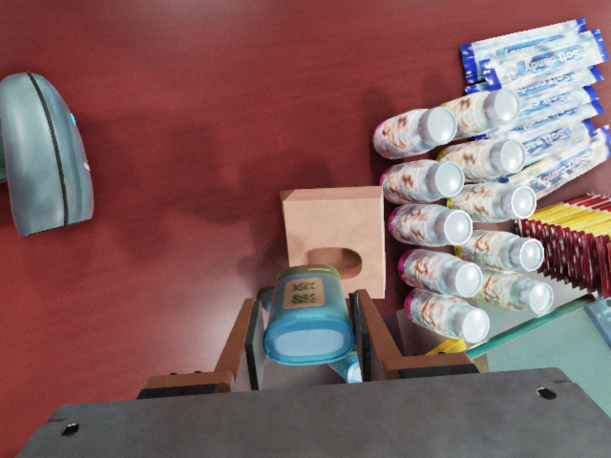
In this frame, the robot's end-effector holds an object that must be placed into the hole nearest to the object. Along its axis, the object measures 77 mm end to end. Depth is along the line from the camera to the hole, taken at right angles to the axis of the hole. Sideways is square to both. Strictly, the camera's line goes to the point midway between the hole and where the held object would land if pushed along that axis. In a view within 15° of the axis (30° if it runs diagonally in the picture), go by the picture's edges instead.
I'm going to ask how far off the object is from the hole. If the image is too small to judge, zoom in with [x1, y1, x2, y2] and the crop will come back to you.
[210, 160, 400, 350]
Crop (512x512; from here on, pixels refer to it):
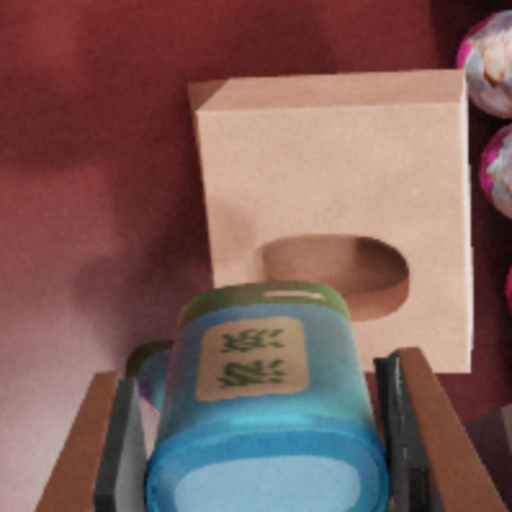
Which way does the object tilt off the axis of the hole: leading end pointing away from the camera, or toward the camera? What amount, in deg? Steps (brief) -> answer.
Leading end at (263, 325)
50 mm back along its center line: (265, 420)
If it were straight, that would be at (211, 437)
The difference has a component of 33.9 px toward the camera
At about 4.67 px/mm, that's 33.9 / 4.67 = 7.3 mm
Its back end leans asin(7.3 / 50) = 8° that way, so its leading end points away from the camera
So: 8° away
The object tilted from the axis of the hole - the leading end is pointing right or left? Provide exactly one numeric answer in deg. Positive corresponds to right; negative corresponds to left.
-9
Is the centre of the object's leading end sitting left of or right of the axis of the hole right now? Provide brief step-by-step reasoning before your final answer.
Leading end at (263, 325), hole at (326, 279)
Gap along the axis ≈ 37.8 mm
Pushed straight in, it lands at (292, 265)
Its miss has a component of 37.3 px left
Scale that way ≈ 3.88 px/mm
Offset = 37.3 / 3.88 = 9.6 mm
So: Left
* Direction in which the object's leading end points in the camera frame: [0.00, -0.23, 0.97]
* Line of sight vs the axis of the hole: 24°
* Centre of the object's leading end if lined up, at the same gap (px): (303, 341)
